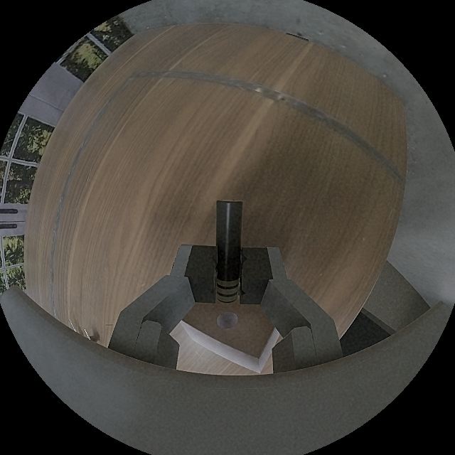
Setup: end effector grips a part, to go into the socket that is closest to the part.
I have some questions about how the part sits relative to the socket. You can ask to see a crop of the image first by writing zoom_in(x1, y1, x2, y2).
zoom_in(160, 200, 290, 330)
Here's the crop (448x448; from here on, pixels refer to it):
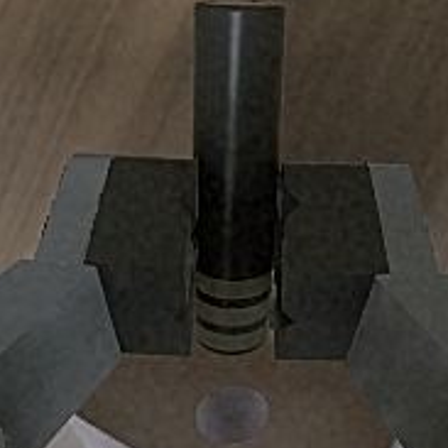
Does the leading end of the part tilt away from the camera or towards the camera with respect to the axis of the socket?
Towards
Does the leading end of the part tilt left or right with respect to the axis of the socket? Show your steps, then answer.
Leading end at (230, 339)
30 mm back along its center line: (236, 129)
If it were straight, that would be at (181, 154)
The difference has a component of 63.1 px right
At about 9.06 px/mm, that's 63.1 / 9.06 = 7.0 mm
Its back end leans asin(7.0 / 30) = 13° that way, so its leading end points left
So: Left
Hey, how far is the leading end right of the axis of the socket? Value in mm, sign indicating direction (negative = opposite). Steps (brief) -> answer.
Leading end at (230, 339), socket at (231, 414)
Gap along the axis ≈ 15.4 mm
Pushed straight in, it lands at (247, 400)
Its miss has a component of 19.2 px right
Scale that way ≈ 6.55 px/mm
Offset = 19.2 / 6.55 = 2.9 mm
So: 2.9
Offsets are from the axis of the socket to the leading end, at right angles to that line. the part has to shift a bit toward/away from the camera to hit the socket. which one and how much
toward, 1.7 mm
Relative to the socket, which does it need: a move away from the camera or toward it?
toward
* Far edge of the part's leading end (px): (222, 318)
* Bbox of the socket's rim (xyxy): [196, 385, 267, 444]
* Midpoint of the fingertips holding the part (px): (239, 190)
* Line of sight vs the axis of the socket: 34 deg
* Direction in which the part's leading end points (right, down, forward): [-0.03, 0.97, 0.24]
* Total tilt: 16 deg
